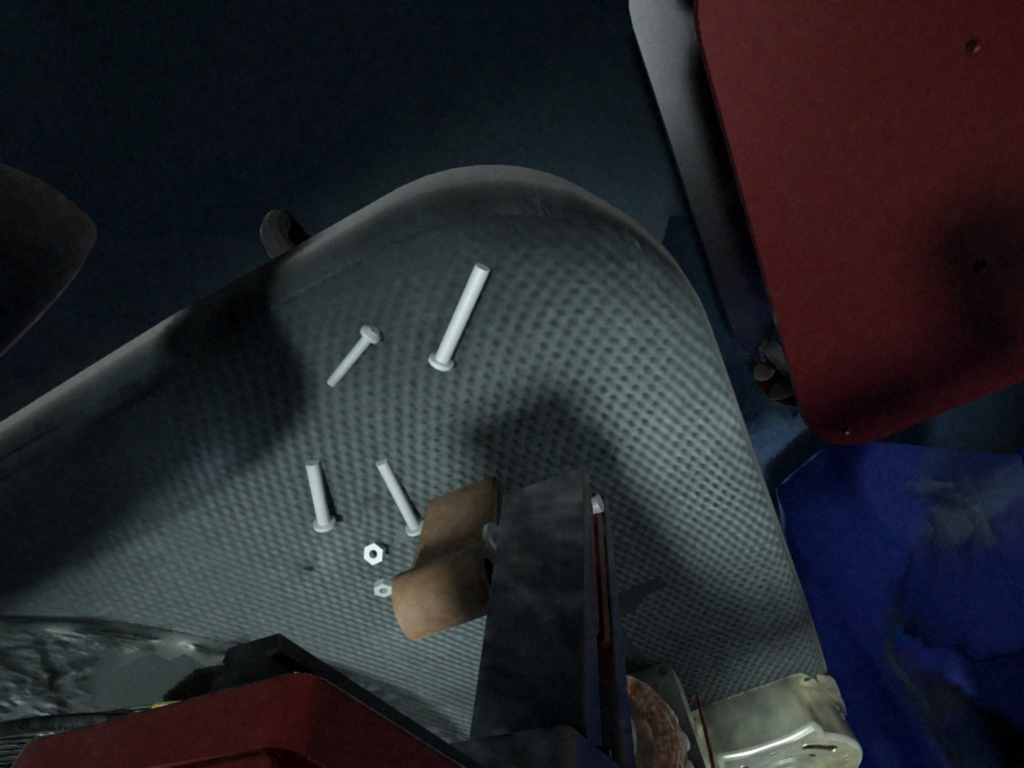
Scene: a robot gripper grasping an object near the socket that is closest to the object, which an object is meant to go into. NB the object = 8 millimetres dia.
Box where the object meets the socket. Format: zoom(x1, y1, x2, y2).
zoom(390, 470, 570, 650)
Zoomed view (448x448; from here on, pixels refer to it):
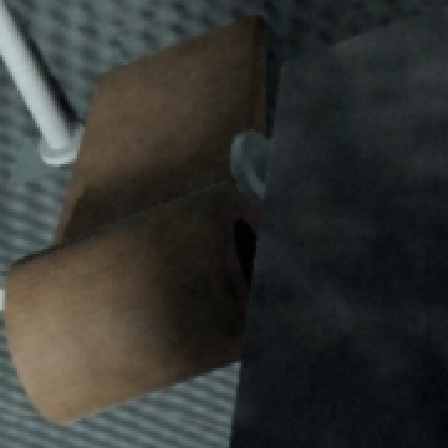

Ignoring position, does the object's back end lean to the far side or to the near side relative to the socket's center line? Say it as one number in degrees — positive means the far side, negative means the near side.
-13

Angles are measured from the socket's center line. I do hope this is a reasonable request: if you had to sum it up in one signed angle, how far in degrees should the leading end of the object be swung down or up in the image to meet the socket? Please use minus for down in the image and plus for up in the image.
-3°

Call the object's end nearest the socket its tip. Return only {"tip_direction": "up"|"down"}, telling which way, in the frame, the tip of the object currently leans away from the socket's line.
{"tip_direction": "up"}

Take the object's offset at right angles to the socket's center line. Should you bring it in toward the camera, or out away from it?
Out away from it
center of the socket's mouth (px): [253, 262]
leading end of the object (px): [241, 171]
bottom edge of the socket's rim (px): [268, 307]
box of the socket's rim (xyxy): [234, 217, 272, 307]
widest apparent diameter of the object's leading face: 71 px
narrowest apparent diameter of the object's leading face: 33 px
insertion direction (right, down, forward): [-0.91, 0.38, 0.15]
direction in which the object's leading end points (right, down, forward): [-0.86, 0.36, 0.37]
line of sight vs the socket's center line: 73°
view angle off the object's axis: 61°
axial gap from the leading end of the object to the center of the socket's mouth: 2.8 mm
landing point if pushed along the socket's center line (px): [219, 179]
